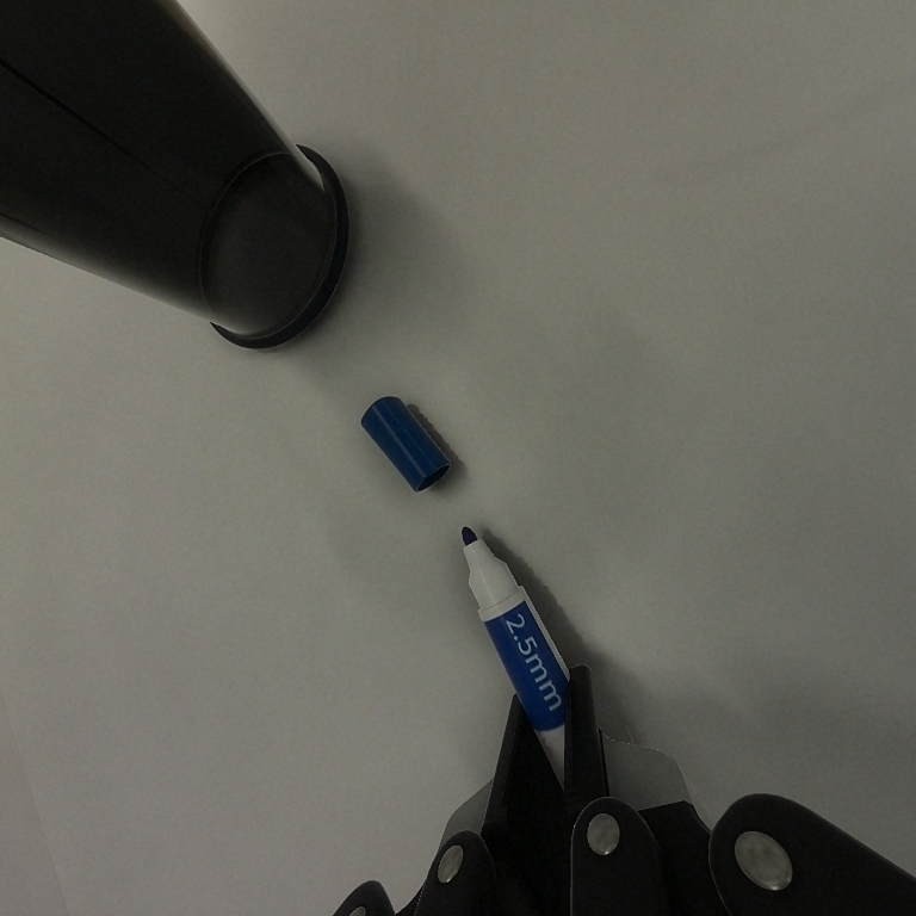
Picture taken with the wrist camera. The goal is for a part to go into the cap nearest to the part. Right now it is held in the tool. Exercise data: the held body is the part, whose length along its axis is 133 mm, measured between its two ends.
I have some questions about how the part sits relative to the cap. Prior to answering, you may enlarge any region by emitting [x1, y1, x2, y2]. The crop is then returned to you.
[350, 440, 540, 630]
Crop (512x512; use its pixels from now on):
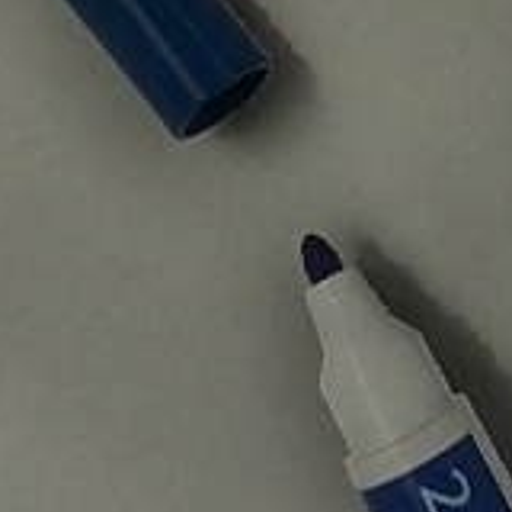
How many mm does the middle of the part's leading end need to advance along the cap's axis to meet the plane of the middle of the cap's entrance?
19.5 mm
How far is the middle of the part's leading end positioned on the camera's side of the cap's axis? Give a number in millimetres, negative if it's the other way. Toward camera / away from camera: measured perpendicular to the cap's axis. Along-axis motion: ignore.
0.5
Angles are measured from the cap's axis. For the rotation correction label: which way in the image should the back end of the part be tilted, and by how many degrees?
Right, 11°
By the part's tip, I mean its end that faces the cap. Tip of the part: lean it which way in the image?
Left
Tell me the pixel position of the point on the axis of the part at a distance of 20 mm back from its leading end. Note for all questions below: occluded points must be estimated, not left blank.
(386, 392)
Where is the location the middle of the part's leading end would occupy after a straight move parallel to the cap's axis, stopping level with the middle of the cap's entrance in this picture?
(211, 112)
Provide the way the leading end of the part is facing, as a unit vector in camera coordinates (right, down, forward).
[-0.45, -0.83, 0.34]
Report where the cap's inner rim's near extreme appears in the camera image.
(219, 92)
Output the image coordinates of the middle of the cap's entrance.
(226, 102)
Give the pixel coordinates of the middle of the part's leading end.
(307, 234)
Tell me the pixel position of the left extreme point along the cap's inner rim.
(183, 136)
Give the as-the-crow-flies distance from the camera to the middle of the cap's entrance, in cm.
10.3 cm
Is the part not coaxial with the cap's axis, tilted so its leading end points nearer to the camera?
No
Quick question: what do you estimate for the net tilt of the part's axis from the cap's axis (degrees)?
13
